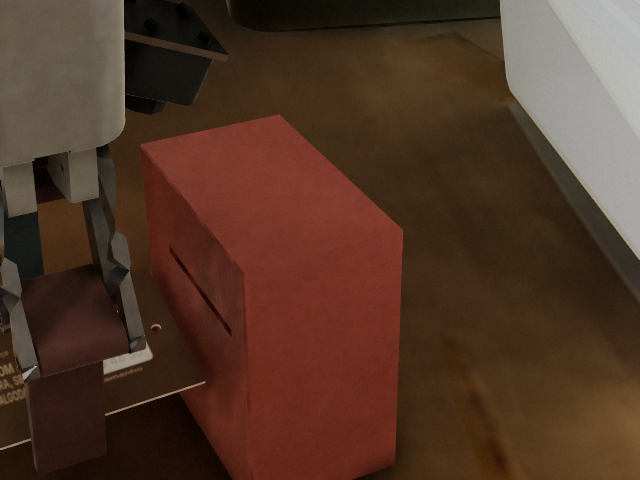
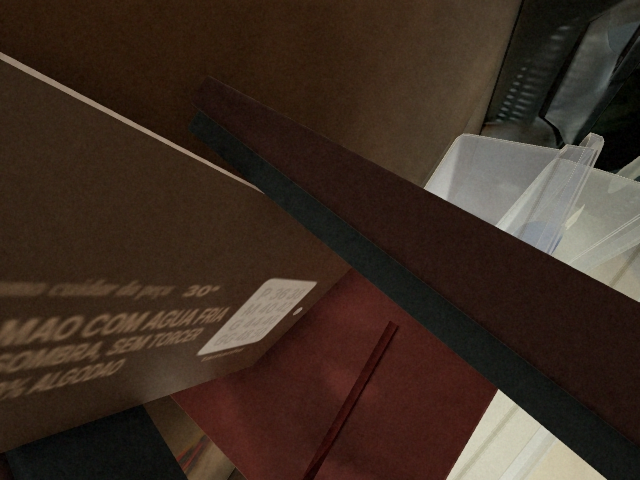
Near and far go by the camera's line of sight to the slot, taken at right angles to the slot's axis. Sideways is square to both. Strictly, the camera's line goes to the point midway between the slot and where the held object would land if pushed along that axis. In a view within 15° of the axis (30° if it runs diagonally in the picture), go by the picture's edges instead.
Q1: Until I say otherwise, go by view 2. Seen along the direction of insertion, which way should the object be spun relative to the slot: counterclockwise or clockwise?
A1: It should be spun counterclockwise.
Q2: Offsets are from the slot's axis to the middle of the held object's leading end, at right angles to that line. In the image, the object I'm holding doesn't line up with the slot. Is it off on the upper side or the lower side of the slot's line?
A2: upper
